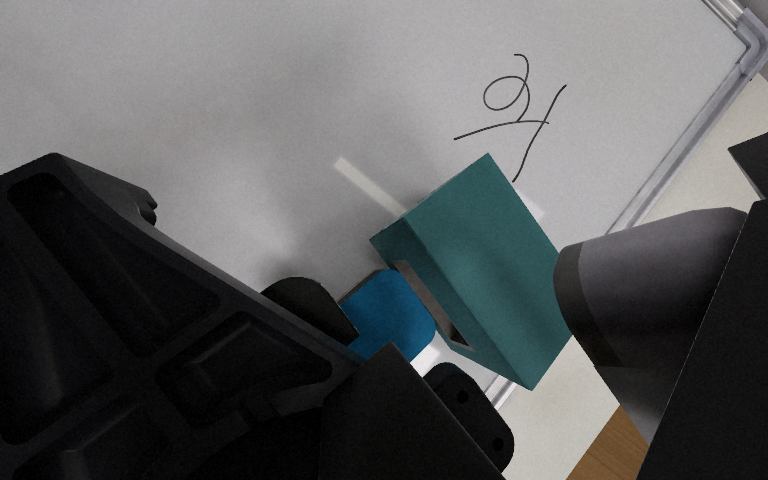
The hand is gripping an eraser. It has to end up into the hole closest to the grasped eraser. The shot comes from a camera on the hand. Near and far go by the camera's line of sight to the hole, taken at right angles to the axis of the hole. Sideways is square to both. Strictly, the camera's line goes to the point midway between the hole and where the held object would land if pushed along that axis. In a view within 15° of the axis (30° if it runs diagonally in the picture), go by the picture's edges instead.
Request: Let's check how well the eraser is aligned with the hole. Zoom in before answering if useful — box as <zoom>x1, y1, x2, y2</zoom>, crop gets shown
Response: <zoom>350, 230, 510, 390</zoom>
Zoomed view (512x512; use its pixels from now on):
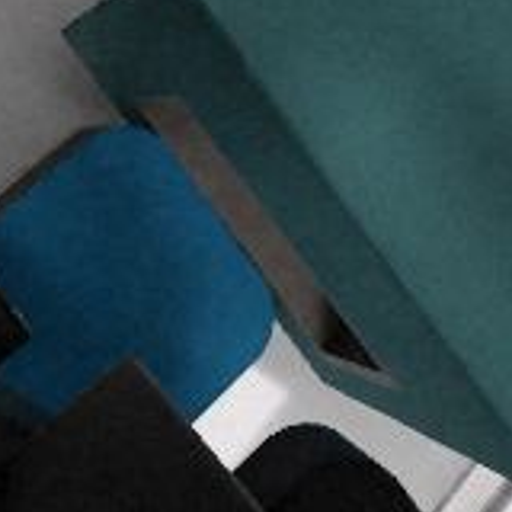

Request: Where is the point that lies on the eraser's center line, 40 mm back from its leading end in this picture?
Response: (31, 357)

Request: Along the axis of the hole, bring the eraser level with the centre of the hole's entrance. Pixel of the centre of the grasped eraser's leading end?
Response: (200, 208)

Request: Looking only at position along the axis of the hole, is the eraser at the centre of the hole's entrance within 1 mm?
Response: Yes

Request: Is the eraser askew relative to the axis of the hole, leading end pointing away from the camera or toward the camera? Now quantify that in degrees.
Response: Away, 1 degree

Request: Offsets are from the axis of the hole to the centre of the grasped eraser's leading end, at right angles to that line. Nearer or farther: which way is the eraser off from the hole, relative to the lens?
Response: Farther

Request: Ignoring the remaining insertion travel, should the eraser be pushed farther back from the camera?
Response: No.

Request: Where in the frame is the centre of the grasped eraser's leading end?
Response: (200, 207)

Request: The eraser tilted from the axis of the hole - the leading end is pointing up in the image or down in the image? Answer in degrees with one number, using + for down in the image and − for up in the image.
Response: 1

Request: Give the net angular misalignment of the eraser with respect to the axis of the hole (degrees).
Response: 2 degrees
